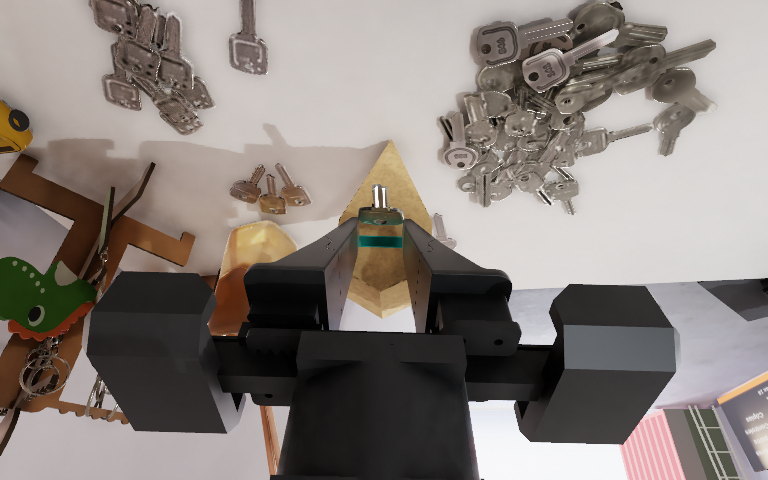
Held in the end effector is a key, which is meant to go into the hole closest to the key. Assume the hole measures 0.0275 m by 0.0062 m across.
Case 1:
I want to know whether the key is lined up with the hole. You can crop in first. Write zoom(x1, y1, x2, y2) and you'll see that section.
zoom(320, 130, 480, 290)
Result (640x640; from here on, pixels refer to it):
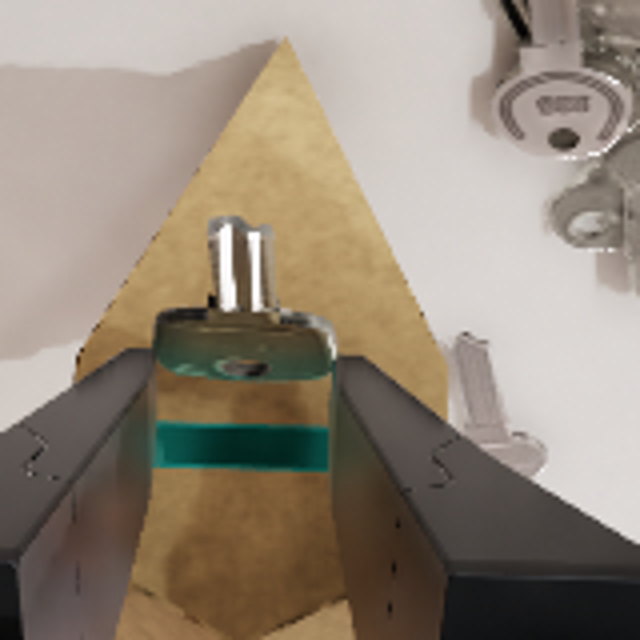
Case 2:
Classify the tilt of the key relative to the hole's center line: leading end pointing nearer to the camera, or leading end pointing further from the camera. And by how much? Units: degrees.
16 degrees further
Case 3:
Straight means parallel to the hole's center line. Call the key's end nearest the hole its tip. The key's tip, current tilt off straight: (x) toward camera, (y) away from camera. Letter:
y
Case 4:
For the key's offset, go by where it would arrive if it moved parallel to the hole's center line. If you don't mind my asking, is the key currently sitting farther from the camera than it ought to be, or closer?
farther
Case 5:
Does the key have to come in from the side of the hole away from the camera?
Yes
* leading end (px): (247, 375)
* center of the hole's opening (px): (253, 447)
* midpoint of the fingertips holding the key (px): (259, 374)
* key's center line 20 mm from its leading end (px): (242, 318)
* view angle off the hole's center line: 34 degrees
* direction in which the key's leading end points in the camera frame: [0.02, 0.31, 0.95]
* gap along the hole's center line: 0.014 m
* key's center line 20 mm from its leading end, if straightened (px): (239, 278)
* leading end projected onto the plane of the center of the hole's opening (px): (251, 434)
